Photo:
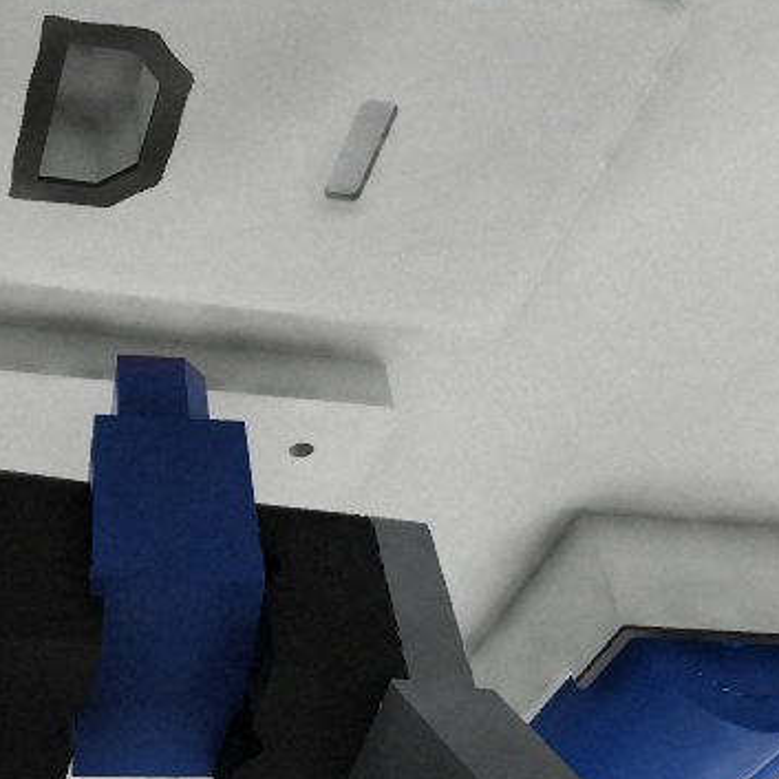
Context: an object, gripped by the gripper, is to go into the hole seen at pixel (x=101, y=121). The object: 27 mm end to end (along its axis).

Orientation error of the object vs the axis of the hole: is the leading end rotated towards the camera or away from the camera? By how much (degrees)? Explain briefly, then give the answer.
Leading end at (153, 429)
20 mm back along its center line: (160, 608)
If it were straight, that would be at (163, 640)
The difference has a component of 27.0 px towards the camera
At about 6.52 px/mm, that's 27.0 / 6.52 = 4.1 mm
Its rear end leans asin(4.1 / 20) = 12° that way, so its leading end points away from the camera
Answer: 12 degrees away
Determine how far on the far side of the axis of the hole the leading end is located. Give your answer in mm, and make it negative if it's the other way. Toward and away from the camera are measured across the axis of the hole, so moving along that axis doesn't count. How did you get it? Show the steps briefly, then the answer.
Leading end at (153, 429), hole at (101, 121)
Gap along the axis ≈ 29.1 mm
Pushed straight in, it lands at (141, 205)
Its miss has a component of 85.1 px away from the camera
Scale that way ≈ 7.11 px/mm
Offset = 85.1 / 7.11 = 12.0 mm
Answer: 12.0
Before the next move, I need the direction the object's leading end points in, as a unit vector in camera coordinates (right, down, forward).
[-0.08, -0.48, 0.87]
